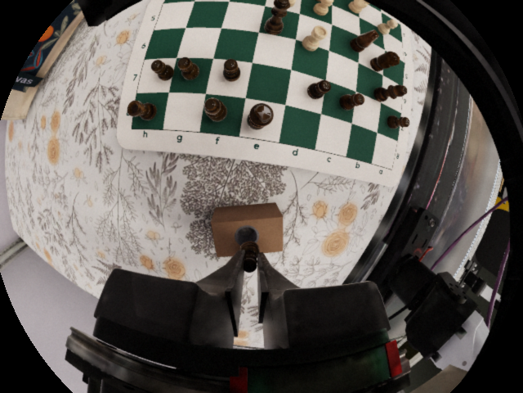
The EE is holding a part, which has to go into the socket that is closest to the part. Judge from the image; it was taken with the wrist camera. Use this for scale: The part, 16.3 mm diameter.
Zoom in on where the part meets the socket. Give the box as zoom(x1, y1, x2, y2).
zoom(200, 200, 300, 300)
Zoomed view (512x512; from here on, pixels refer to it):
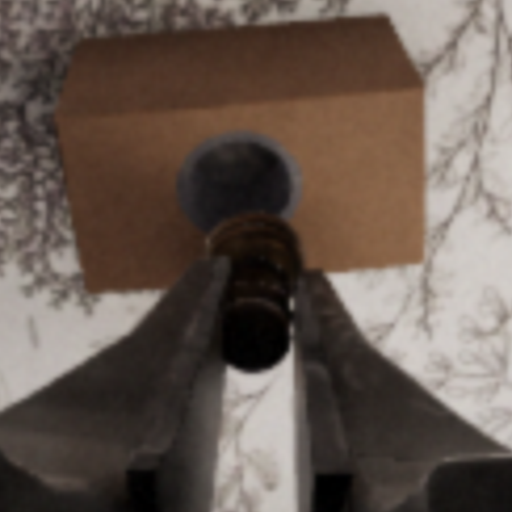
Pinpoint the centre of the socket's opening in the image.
(239, 187)
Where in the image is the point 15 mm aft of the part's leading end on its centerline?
(253, 303)
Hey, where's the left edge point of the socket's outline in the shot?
(187, 191)
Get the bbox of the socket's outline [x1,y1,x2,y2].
[187, 141, 291, 231]
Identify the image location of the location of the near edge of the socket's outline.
(235, 141)
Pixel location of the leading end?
(255, 253)
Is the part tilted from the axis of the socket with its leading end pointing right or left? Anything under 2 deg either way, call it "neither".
Right
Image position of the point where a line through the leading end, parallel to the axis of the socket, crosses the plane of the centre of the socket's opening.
(252, 226)
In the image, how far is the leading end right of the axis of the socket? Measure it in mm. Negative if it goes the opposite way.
2
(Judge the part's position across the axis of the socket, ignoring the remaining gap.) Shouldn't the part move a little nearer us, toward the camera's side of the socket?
Yes
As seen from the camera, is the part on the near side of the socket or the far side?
far
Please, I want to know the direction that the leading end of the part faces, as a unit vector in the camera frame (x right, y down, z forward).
[-0.04, -0.25, 0.97]
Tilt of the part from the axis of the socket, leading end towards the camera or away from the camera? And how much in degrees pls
4 deg away
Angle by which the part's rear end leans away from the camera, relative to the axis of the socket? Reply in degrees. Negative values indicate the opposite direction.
-4
